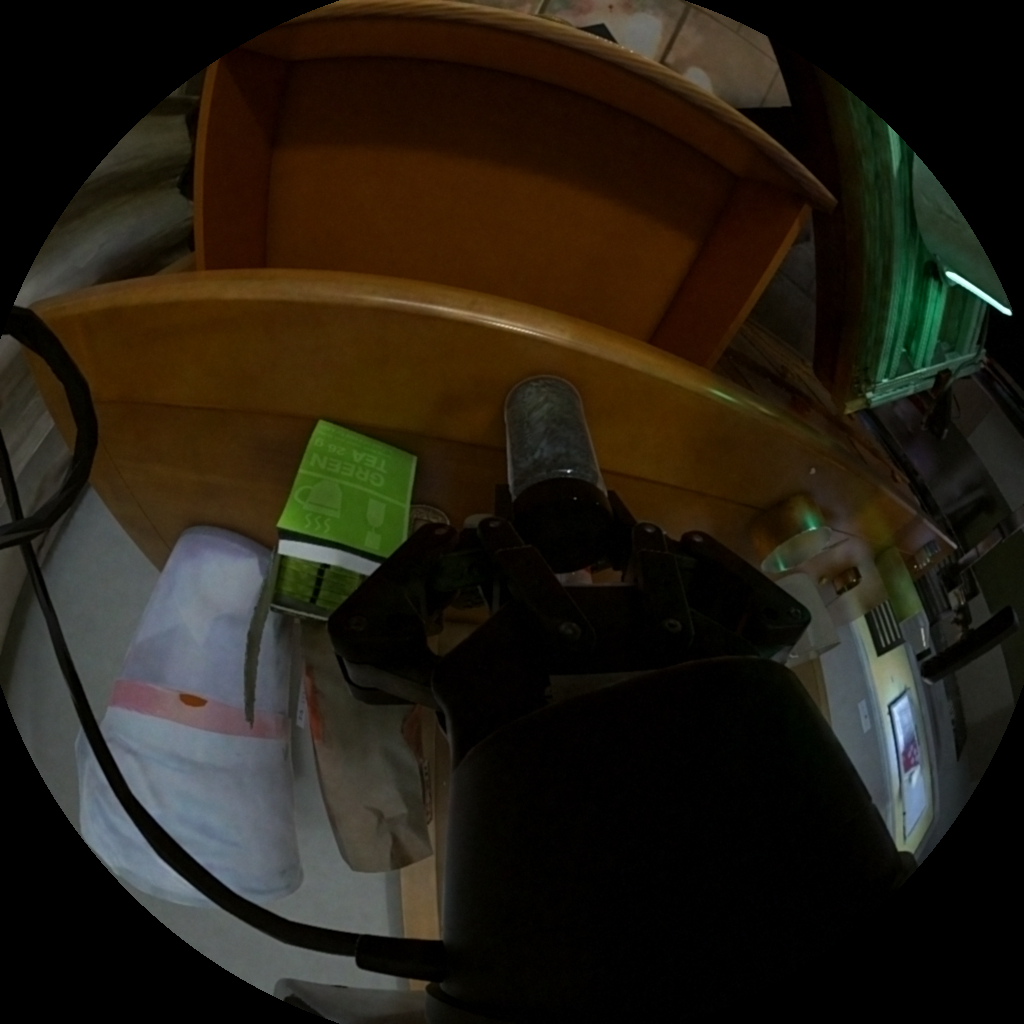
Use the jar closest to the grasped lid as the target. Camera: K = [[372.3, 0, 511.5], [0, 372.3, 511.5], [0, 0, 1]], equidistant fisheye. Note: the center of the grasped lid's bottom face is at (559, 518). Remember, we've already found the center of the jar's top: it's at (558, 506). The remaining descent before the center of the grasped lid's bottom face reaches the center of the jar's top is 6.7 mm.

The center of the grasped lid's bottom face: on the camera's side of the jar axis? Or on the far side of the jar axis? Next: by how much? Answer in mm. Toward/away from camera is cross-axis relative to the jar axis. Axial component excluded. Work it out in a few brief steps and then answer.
Leading end at (559, 518), jar at (558, 506)
Gap along the axis ≈ 6.7 mm
Pushed straight on, it lands at (557, 506)
Its miss has a component of 0.3 px towards the camera
Scale that way ≈ 1.38 px/mm
Offset = 0.3 / 1.38 = 0.2 mm
Answer: 0.2 mm to the camera's side
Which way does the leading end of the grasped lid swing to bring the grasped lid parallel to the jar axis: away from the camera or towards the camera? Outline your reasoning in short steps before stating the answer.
If it were straight, the grasped lid would be seen about 55° from end-on
It's seen about 43° from end-on
Its rear end leans 55 - 43 = 12° towards the camera, so its leading end points away from the camera
Answer: Towards
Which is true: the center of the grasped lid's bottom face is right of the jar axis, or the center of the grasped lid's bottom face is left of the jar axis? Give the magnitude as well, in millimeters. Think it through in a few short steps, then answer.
Leading end at (559, 518), jar at (558, 506)
Gap along the axis ≈ 6.7 mm
Pushed straight on, it lands at (557, 506)
Its miss has a component of 0.7 px left
Scale that way ≈ 2.27 px/mm
Offset = 0.7 / 2.27 = 0.3 mm
Answer: 0.3 mm left
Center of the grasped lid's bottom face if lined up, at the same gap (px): (560, 519)
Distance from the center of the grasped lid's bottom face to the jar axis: 0.4 mm
